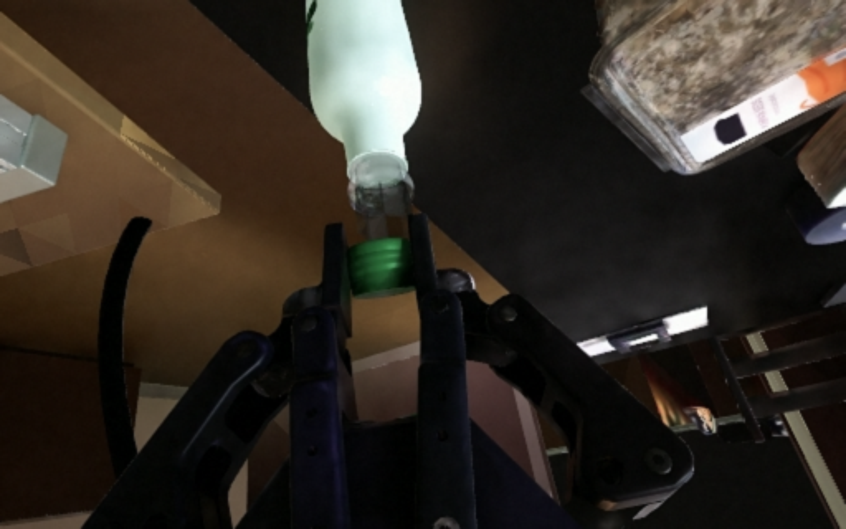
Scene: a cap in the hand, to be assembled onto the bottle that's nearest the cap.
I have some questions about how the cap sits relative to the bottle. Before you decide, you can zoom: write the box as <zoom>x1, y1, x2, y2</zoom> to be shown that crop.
<zoom>300, 170, 470, 340</zoom>
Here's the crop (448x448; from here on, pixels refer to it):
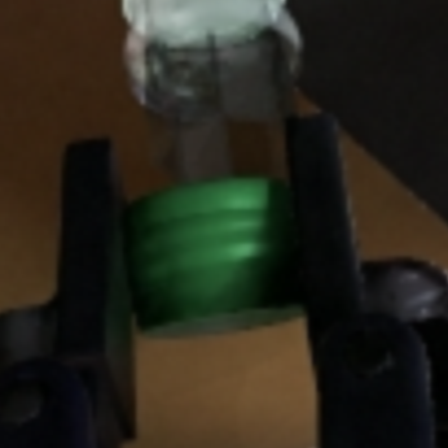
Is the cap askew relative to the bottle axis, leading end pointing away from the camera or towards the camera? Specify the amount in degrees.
Towards, 17°
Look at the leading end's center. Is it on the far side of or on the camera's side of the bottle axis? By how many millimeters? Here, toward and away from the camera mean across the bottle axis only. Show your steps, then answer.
Leading end at (211, 199), bottle at (227, 153)
Gap along the axis ≈ 6.9 mm
Pushed straight on, it lands at (206, 156)
Its miss has a component of 0.2 px away from the camera
Scale that way ≈ 3.7 px/mm
Offset = 0.2 / 3.7 = 0.1 mm
Answer: Far side, 0.1 mm
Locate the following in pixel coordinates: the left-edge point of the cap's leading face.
(117, 211)
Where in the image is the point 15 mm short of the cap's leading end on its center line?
(226, 306)
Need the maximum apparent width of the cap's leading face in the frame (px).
185 px
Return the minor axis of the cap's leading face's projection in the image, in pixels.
41 px
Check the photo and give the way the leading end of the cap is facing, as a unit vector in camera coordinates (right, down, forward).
[-0.15, -0.98, 0.16]
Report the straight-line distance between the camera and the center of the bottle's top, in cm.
16.4 cm
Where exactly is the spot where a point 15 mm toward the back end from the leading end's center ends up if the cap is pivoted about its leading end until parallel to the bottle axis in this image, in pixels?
(224, 297)
